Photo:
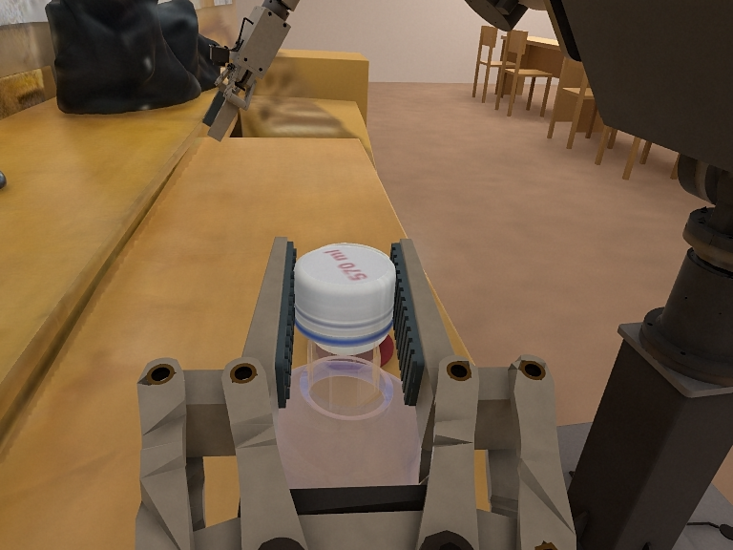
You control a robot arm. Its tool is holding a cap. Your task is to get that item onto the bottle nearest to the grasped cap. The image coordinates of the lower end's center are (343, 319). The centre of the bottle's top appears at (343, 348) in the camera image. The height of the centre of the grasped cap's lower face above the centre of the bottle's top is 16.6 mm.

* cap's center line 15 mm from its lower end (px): (344, 280)
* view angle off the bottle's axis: 52 degrees
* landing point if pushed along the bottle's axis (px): (343, 357)
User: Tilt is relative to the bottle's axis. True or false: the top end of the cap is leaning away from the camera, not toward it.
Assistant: True
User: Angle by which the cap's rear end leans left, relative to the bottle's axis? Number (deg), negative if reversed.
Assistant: -1
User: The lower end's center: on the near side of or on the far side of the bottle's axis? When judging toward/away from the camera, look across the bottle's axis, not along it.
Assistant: near side
